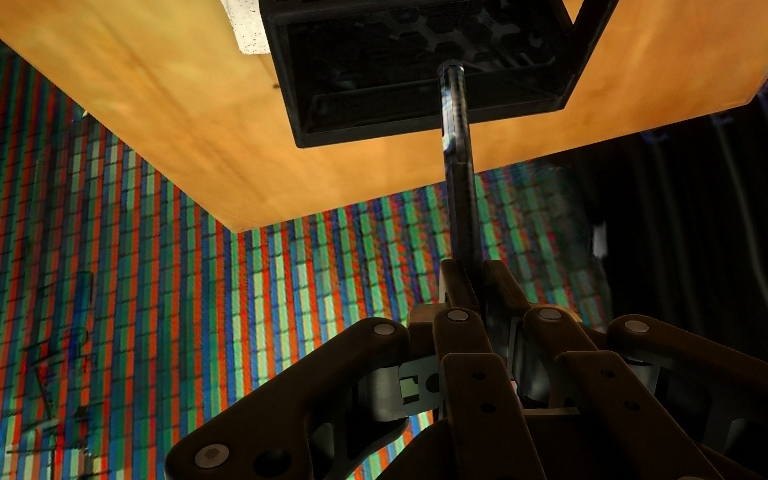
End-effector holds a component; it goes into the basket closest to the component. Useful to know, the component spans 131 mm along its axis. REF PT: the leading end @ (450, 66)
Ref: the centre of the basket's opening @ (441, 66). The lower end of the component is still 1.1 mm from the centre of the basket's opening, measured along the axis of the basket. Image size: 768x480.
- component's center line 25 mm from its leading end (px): (454, 116)
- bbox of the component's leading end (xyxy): [436, 57, 463, 75]
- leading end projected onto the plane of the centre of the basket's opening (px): (449, 64)
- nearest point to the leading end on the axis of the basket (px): (442, 68)
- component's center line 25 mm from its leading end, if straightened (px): (464, 116)
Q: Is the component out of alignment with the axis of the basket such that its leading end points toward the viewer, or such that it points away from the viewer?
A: away
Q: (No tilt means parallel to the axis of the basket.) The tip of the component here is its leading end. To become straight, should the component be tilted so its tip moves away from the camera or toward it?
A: It should be tilted so its tip moves toward the camera.
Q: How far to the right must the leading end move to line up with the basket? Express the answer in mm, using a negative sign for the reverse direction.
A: -3
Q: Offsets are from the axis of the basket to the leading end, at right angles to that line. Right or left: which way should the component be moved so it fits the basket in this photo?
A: left
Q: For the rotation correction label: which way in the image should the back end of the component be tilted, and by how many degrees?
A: Right, 8.7°
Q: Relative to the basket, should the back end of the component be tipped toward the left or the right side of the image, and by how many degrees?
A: Toward the right side, 8.7 degrees
